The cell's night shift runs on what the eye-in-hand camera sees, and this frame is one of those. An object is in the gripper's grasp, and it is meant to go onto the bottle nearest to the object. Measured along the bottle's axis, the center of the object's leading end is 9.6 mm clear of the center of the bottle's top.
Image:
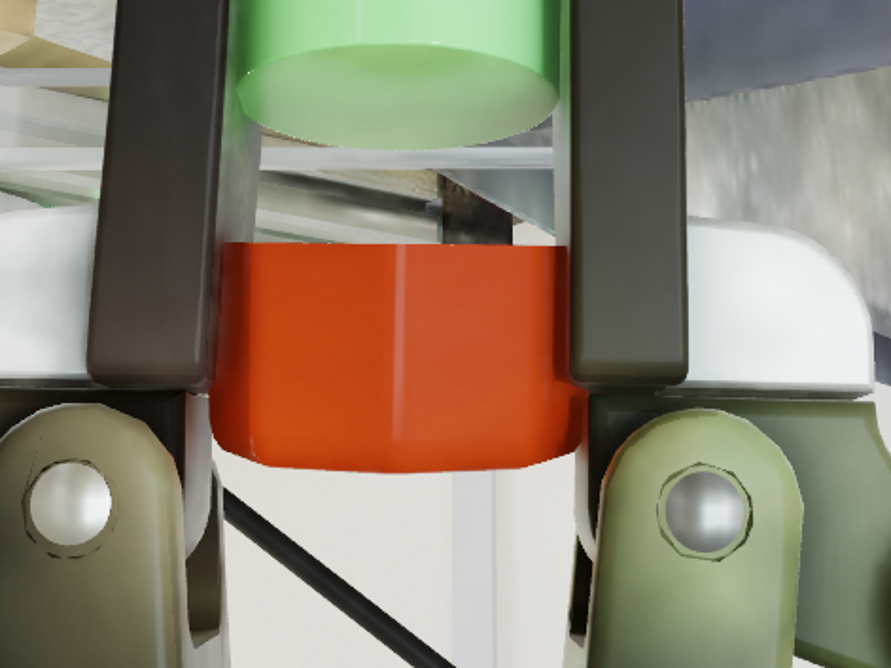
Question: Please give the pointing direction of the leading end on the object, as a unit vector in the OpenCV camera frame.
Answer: [0.01, -0.99, 0.12]

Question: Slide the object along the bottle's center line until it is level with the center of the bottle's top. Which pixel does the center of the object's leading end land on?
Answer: (402, 103)

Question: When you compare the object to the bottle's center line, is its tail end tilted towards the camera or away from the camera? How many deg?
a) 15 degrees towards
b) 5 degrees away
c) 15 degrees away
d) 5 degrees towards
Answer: c

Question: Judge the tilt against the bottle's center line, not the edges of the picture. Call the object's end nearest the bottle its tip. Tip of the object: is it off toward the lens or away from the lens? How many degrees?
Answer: Toward the lens, 15°

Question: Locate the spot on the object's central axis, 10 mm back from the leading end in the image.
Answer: (398, 399)

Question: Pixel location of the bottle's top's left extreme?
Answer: (231, 100)

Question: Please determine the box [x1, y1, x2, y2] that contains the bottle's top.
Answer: [232, 43, 557, 152]

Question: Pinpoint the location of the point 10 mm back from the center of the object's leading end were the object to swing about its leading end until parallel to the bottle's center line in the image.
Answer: (398, 396)

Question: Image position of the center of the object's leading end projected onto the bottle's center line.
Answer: (394, 242)

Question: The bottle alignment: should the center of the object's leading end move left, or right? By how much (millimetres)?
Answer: Left, 0.4 mm

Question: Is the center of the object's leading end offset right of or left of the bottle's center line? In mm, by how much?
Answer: Right, 0.4 mm

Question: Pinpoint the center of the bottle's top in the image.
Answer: (396, 102)

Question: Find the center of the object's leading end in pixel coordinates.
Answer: (400, 242)

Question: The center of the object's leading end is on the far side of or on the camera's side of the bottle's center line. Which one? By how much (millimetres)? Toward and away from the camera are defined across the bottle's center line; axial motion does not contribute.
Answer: Far side, 0.2 mm

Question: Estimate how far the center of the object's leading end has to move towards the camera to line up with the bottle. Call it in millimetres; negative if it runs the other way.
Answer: 0.2

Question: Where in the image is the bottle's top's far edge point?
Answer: (396, 152)

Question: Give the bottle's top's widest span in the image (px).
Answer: 325 px

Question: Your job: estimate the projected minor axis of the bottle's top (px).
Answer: 109 px

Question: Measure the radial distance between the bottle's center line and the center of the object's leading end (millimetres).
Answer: 0.4 mm

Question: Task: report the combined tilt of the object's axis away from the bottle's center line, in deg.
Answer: 15 degrees
